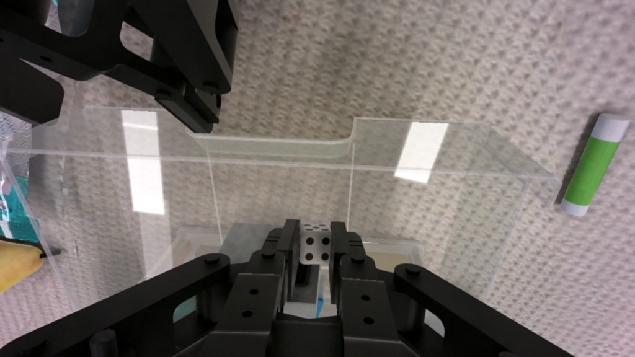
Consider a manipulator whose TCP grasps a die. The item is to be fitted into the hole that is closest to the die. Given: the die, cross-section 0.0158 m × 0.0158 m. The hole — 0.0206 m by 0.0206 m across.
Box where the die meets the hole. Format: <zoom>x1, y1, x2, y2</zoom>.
<zoom>240, 170, 400, 330</zoom>
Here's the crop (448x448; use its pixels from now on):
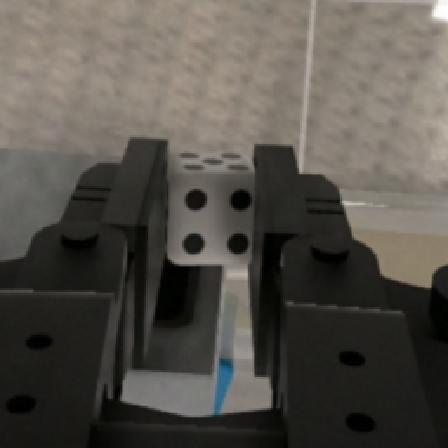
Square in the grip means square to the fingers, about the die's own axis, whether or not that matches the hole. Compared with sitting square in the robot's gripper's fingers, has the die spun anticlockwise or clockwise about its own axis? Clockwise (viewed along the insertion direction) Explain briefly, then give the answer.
Across its leading end, its midline runs from [163, 250] to [252, 250]
Square in the fingers, that would run from [163, 248] to [252, 253]
So it's rolled about 9° anticlockwise
So: anticlockwise
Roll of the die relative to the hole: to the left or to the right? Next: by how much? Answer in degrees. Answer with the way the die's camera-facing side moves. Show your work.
Across its leading end, its midline runs from [163, 250] to [252, 250]
Matched to the hole, that would run from [163, 247] to [252, 253]
So it's rolled about 12° to the right
So: 12 degrees right
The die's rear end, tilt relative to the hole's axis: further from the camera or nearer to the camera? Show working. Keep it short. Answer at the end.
If it were straight, the die would be seen about 48° from end-on
It's seen about 69° from end-on
Its rear end leans 69 - 48 = 21° further from the camera, so its leading end points nearer to the camera
So: further
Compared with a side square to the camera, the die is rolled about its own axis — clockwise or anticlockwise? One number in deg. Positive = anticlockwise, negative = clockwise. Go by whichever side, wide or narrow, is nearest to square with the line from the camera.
9
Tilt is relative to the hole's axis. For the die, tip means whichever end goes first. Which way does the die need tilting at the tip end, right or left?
Right
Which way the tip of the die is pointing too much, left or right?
It points too much to the left.
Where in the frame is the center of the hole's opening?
[130, 271]
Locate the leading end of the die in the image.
[208, 250]
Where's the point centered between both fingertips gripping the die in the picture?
[208, 210]
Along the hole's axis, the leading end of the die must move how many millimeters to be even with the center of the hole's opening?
5.7 mm
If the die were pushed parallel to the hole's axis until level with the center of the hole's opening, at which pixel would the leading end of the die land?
[207, 275]
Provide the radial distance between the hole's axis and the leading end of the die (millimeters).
13.6
